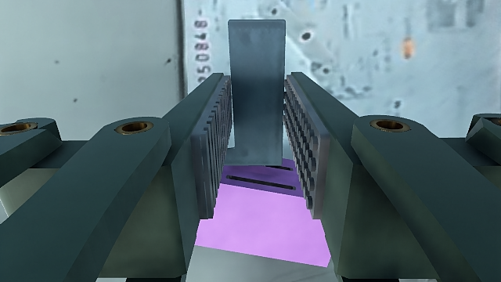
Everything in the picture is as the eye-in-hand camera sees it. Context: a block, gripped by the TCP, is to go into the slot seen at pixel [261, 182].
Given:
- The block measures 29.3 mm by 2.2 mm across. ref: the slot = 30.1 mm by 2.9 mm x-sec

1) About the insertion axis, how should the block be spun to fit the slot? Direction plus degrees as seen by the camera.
CW 3°

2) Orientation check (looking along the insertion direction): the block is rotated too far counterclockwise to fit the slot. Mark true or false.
True

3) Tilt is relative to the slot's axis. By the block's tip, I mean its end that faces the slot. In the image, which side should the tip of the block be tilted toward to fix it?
Left

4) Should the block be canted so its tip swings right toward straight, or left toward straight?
Left

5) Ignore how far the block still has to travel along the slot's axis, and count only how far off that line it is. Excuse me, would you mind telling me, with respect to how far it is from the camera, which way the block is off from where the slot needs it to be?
Too far from the camera

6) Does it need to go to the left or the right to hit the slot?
right
